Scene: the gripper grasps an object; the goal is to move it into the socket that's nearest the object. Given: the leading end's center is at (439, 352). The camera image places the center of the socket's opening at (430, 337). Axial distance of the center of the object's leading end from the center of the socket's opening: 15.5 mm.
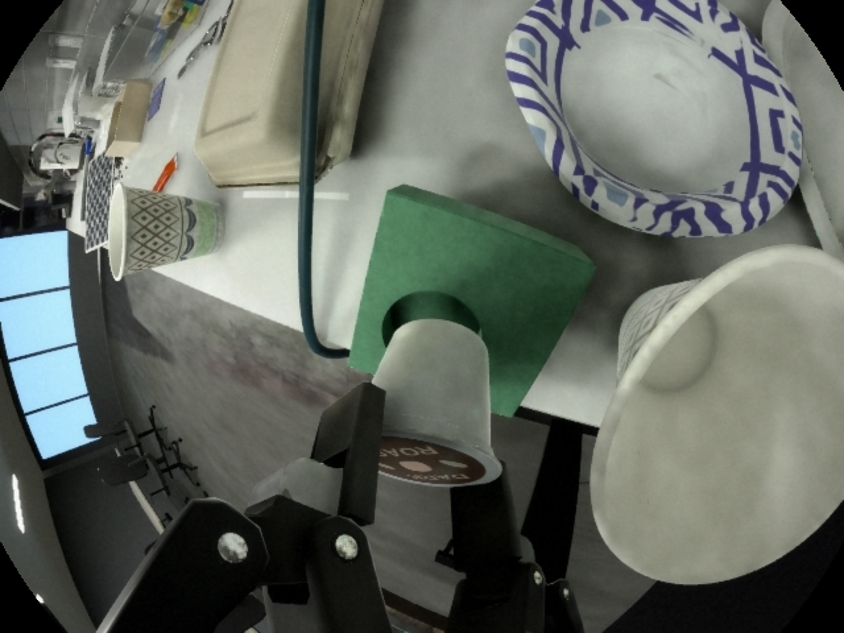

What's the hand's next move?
Tilt the object's tail end 19° toward the camera, pivoting on its leading end. Shift the object 4.6 mm left and 4.0 mm away from the camera. Then push it straight in.
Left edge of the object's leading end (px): (391, 341)
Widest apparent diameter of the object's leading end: 98 px
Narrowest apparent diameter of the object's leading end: 59 px
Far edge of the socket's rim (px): (422, 375)
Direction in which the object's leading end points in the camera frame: [0.18, -0.71, 0.68]
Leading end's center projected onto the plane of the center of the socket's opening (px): (443, 331)
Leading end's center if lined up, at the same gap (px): (425, 357)
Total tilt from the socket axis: 19°
